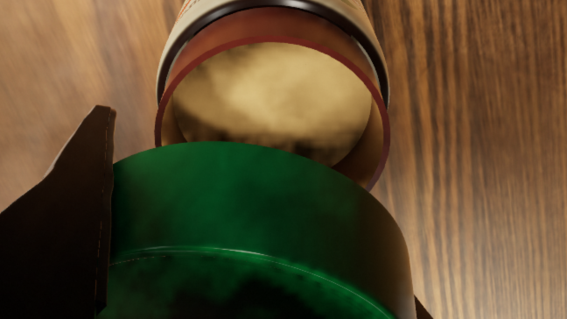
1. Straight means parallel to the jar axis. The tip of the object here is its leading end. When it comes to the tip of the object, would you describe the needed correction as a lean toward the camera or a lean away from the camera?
Away
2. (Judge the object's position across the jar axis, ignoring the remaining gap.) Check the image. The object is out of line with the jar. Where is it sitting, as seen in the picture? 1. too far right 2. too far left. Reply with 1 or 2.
2
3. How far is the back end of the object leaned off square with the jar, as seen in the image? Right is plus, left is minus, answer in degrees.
-2.7°
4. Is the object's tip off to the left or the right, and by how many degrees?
The right, 2.7°
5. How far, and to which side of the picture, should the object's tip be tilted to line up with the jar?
2.7° to the left
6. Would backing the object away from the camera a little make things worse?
Yes
